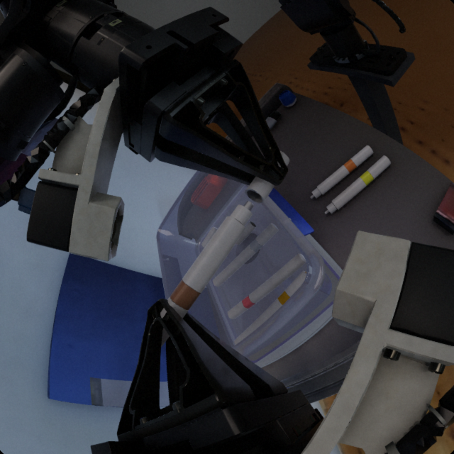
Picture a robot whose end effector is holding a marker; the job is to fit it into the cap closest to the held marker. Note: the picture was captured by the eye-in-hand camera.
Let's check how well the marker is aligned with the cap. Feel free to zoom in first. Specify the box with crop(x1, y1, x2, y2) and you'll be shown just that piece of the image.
crop(190, 170, 290, 270)
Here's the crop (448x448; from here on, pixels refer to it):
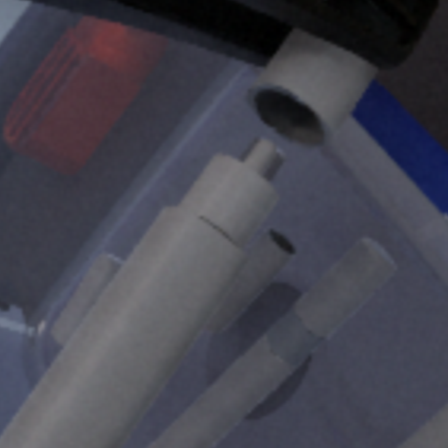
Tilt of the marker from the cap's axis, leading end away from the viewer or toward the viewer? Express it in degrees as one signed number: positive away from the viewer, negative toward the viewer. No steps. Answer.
-5
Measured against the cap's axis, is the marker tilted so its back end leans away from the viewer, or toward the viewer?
away
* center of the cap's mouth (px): (289, 117)
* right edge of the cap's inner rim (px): (323, 141)
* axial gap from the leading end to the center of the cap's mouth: 4 mm
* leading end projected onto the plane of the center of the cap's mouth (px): (288, 117)
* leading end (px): (271, 142)
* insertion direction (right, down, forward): [0.55, -0.79, 0.27]
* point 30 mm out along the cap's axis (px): (166, 295)
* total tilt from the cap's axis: 5°
